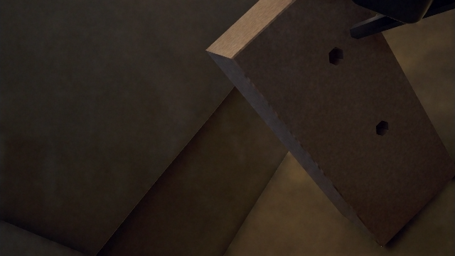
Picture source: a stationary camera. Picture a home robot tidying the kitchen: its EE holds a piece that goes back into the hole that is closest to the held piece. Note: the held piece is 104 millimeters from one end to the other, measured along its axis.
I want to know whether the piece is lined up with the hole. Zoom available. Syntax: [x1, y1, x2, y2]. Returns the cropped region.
[310, 0, 420, 110]
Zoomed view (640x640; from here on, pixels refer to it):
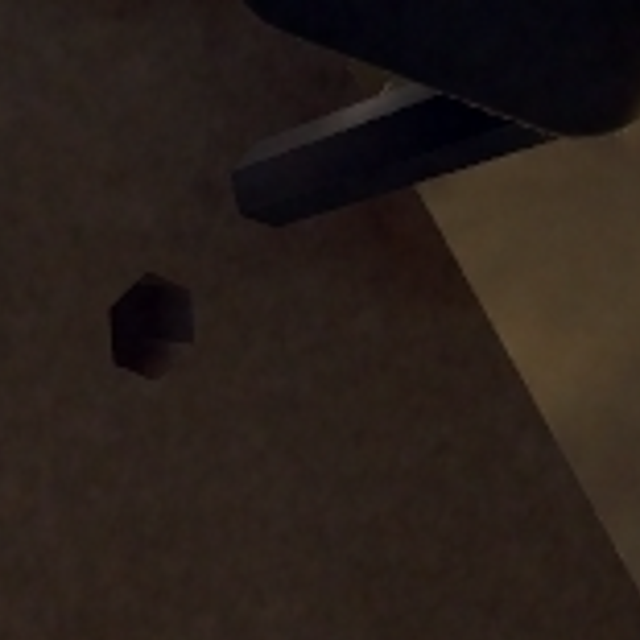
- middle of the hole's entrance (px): (152, 327)
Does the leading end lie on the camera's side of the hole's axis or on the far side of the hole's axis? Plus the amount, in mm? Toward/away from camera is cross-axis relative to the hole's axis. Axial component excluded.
far side, 3.1 mm
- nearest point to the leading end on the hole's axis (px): (193, 334)
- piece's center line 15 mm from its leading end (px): (420, 131)
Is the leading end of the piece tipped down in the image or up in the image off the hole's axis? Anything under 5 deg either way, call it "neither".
down
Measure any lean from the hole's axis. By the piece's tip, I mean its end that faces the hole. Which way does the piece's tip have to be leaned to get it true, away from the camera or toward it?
Toward
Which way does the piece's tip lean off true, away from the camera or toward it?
Away
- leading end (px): (263, 186)
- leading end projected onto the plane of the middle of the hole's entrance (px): (220, 183)
